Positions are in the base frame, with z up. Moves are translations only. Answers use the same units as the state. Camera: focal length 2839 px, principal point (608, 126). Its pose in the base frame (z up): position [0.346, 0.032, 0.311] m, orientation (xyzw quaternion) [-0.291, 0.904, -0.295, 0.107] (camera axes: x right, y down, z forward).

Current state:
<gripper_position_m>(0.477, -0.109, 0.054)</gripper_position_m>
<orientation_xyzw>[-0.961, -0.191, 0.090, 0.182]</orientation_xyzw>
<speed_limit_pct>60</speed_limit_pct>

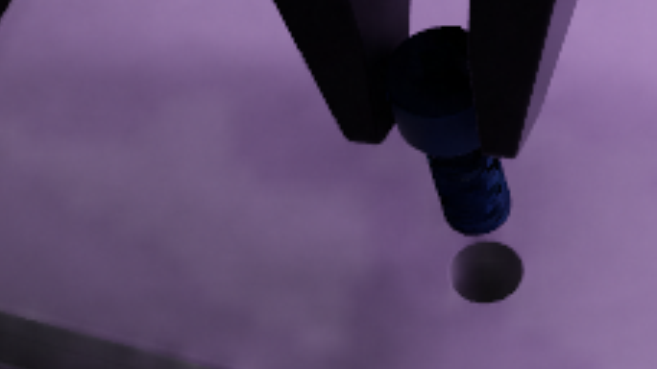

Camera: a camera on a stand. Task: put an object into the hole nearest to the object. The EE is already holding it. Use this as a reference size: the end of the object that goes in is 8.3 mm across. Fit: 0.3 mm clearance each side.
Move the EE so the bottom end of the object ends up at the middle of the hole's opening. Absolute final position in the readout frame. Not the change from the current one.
(0.477, -0.109, 0.041)
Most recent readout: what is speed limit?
60%
